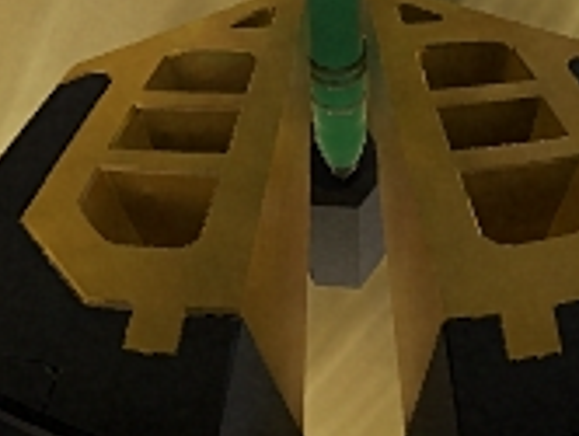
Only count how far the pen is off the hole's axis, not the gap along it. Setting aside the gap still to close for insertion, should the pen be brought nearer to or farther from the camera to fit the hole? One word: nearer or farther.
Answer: farther
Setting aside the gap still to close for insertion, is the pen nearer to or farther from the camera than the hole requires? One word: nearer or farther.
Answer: nearer
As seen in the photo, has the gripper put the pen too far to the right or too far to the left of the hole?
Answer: It has put it too far to the right.
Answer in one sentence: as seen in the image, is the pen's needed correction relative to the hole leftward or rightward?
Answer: Its needed correction is leftward.
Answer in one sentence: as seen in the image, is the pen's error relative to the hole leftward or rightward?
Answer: Its error is rightward.
